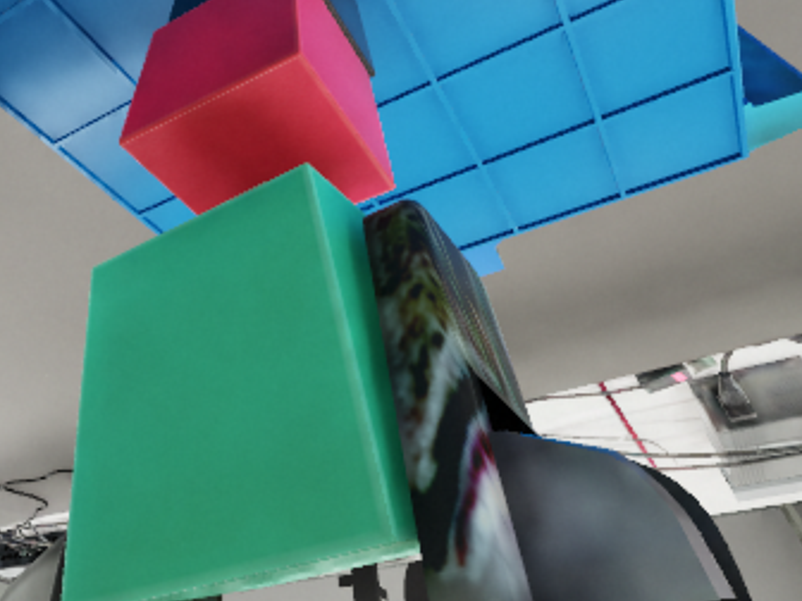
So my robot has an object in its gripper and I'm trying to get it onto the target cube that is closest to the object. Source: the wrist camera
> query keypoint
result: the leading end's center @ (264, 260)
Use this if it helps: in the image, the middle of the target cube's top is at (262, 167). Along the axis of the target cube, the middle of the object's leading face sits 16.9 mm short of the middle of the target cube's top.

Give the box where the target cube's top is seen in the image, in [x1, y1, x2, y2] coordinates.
[114, 49, 398, 252]

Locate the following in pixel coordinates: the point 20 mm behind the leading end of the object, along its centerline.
(286, 411)

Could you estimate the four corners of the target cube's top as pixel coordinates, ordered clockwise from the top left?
(114, 143), (300, 49), (398, 189), (234, 252)

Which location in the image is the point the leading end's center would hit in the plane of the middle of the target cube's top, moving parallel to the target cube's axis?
(265, 176)

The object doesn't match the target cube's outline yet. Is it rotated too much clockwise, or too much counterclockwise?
It's rotated too much counterclockwise.

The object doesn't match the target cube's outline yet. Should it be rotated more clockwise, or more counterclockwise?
It should be rotated more clockwise.

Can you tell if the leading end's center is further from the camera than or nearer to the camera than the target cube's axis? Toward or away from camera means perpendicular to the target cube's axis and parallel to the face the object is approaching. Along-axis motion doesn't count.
further

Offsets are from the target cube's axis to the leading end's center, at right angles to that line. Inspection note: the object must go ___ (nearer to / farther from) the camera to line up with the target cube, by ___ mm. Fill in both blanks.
Nearer to, 2.1 mm

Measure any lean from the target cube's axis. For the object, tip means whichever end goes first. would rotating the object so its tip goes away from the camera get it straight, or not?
yes

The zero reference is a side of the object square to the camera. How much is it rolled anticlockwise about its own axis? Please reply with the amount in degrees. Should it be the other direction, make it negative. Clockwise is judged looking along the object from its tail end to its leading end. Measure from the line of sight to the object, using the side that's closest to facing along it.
+30

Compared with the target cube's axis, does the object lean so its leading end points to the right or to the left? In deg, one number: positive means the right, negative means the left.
-8

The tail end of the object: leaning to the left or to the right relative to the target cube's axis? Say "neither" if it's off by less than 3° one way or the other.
right
